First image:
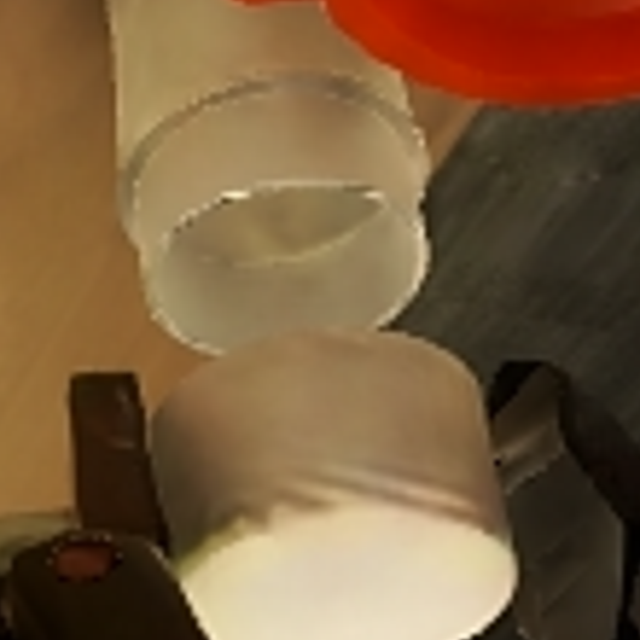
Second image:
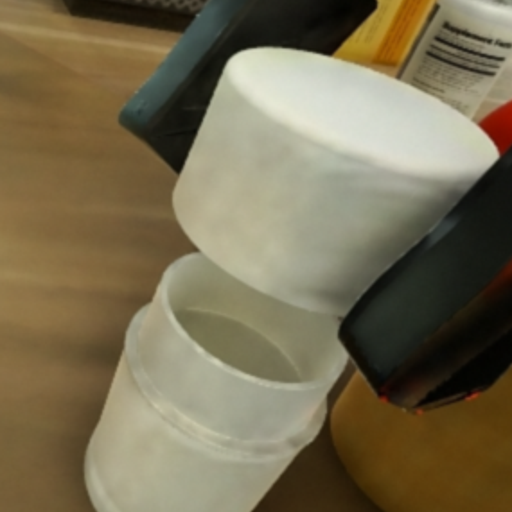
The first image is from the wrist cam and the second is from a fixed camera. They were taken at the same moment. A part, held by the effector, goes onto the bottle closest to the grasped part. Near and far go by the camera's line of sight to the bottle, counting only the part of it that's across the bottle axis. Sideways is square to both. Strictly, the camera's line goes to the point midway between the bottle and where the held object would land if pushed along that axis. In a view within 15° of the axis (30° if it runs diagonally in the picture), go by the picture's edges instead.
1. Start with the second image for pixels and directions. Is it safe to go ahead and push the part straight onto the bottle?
No. Move the part 0.6 mm to the right and 3.2 mm further from the camera. Then push it straight on.
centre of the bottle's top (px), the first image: (285,277)
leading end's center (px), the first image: (313,427)
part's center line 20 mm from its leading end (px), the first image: (342,606)
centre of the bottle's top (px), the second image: (254,311)
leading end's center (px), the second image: (290,231)
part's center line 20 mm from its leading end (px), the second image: (361,97)
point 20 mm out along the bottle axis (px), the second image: (309,205)
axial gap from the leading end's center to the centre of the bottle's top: 16.9 mm
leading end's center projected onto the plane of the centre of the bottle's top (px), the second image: (244,320)
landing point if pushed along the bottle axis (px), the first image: (292,295)
